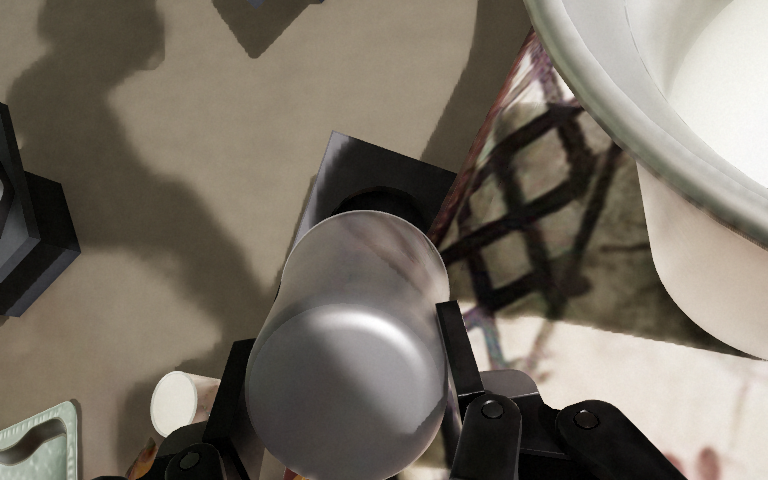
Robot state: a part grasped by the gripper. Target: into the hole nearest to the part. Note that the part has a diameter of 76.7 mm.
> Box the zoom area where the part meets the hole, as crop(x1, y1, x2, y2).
crop(220, 100, 540, 420)
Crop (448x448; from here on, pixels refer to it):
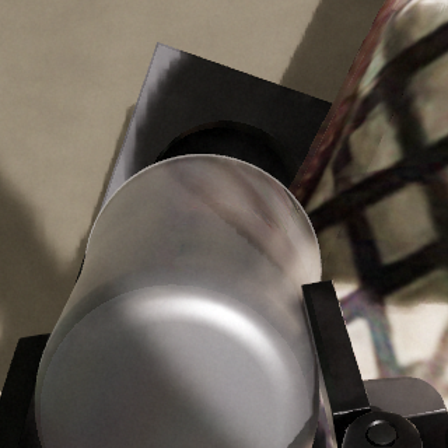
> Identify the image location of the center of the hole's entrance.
(225, 201)
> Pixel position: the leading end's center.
(202, 271)
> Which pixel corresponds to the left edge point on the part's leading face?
(85, 269)
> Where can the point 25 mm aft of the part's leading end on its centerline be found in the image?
(198, 292)
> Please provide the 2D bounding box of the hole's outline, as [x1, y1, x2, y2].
[144, 120, 305, 283]
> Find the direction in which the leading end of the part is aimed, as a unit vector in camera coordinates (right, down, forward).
[0.01, -0.14, 0.99]
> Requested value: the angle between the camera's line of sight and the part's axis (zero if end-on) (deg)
14
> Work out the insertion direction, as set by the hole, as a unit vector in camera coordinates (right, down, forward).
[-0.08, 0.00, 1.00]
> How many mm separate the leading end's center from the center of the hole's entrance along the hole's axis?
Unclear from nearly end-on: about 91 to 126 mm. A look from the side would settle it.
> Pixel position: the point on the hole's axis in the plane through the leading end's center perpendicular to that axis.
(252, 202)
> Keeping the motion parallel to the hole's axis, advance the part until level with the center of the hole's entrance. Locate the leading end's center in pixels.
(192, 248)
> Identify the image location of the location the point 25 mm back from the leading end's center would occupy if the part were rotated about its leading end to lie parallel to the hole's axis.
(206, 279)
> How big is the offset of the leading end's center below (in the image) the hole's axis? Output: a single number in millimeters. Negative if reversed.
22.3
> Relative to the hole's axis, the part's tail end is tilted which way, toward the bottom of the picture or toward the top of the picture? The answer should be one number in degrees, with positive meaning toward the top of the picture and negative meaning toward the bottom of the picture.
-8
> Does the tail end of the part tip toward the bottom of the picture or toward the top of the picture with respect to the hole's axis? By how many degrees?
8° down
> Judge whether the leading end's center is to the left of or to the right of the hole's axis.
Left
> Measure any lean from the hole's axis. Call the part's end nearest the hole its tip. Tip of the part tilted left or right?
Right
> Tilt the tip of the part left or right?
Left
